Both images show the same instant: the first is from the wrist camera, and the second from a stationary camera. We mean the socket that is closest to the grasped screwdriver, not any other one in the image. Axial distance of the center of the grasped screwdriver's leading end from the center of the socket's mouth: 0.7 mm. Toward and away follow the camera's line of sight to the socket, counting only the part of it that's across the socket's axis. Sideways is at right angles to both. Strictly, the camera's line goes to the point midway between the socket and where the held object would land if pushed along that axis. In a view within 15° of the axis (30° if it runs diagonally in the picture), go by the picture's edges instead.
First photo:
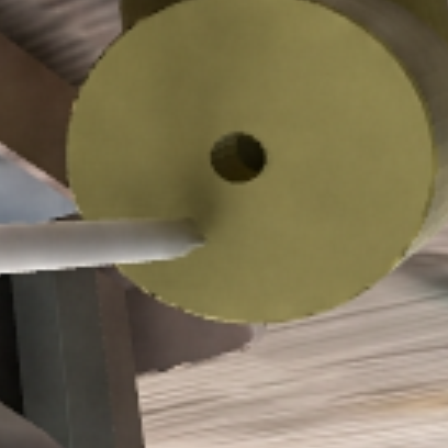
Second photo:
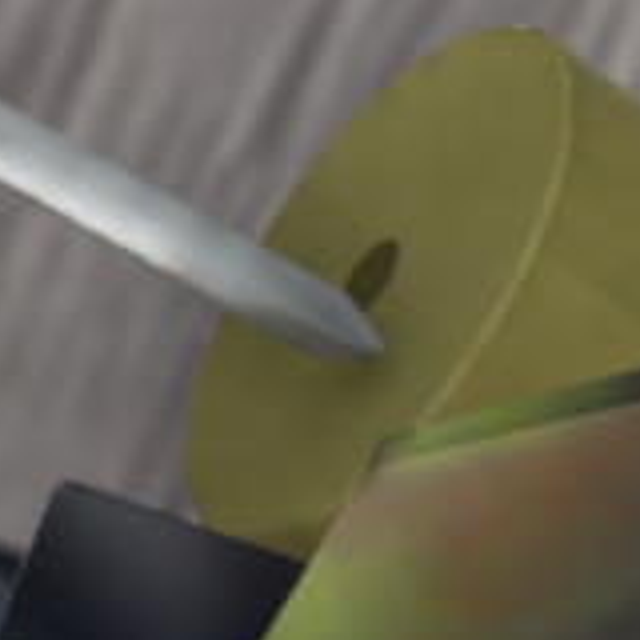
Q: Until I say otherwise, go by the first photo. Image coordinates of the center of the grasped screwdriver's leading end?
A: [199, 236]
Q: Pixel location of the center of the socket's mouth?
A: [237, 157]
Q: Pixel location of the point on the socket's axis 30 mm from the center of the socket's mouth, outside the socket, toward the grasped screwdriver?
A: [163, 187]
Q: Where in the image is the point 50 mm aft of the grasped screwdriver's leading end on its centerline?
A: [26, 248]
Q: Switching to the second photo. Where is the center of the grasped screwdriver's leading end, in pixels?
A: [378, 353]
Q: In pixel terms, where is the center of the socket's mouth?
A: [369, 278]
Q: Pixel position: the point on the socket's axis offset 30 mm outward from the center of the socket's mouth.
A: [24, 52]
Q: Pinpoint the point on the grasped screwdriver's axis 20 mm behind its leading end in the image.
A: [126, 213]
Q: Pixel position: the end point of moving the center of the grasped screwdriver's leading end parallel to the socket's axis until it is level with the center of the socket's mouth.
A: [387, 358]
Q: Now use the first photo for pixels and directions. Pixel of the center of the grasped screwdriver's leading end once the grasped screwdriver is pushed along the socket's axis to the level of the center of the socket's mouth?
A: [200, 235]
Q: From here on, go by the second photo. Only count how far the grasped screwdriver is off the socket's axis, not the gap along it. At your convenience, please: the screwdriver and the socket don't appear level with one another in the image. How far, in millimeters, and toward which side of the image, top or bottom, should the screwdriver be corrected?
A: Toward the top, 3.9 mm
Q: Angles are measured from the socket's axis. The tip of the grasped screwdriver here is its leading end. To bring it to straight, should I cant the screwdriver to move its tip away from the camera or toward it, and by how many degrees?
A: Tip away from the camera, 7°
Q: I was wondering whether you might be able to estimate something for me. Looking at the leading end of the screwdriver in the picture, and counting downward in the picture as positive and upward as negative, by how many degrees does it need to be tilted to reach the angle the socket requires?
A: +4°
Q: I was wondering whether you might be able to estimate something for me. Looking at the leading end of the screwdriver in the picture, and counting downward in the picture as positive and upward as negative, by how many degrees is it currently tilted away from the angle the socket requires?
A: -4°
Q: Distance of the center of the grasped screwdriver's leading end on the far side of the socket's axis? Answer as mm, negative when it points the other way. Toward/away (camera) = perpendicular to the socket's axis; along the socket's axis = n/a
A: -9.9
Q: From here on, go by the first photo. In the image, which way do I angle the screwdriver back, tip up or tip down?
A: Tip up
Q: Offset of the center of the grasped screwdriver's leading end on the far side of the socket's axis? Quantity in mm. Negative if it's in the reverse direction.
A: 8.3
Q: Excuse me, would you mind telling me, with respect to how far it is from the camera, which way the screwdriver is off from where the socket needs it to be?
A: Too far from the camera
